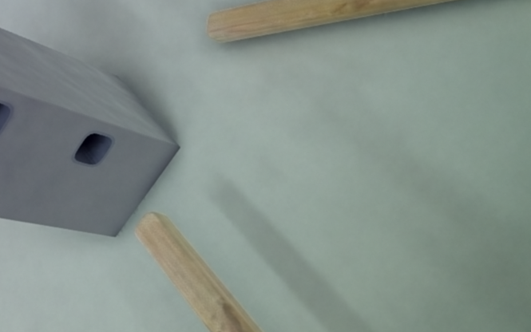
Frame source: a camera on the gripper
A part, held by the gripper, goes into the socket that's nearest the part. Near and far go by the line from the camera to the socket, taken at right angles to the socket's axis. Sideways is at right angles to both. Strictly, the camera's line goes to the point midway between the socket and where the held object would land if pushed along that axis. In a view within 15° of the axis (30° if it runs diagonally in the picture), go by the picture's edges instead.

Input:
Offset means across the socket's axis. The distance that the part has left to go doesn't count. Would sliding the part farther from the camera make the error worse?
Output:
No

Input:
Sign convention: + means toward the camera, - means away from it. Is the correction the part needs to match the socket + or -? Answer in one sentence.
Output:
The correction is -.

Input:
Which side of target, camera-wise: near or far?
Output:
Near.
